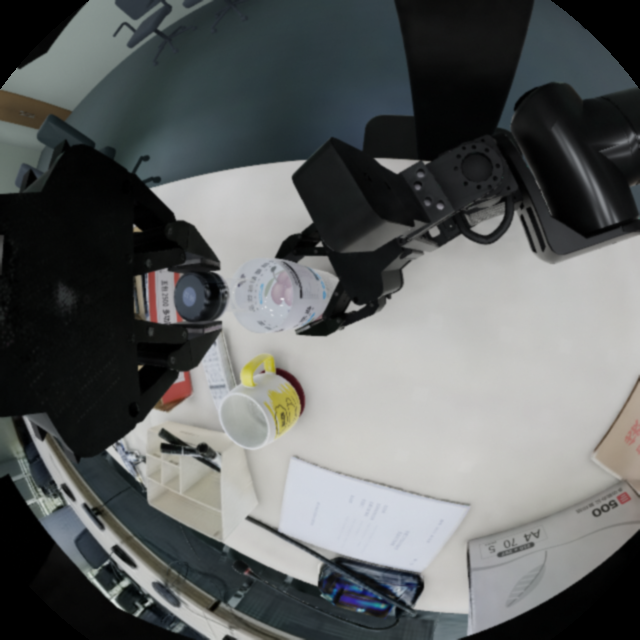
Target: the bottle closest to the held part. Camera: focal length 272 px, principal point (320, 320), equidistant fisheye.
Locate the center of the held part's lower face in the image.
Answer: (210, 296)
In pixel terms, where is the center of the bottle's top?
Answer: (230, 294)
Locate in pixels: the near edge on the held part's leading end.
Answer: (230, 296)
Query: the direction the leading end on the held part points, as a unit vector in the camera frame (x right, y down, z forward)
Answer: [0.29, -0.08, 0.95]
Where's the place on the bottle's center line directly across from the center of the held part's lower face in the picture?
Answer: (208, 295)
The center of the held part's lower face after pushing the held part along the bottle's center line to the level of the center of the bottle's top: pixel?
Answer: (232, 296)
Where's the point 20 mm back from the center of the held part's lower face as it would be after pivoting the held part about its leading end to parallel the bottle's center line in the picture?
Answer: (188, 296)
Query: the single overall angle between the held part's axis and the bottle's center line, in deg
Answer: 3°
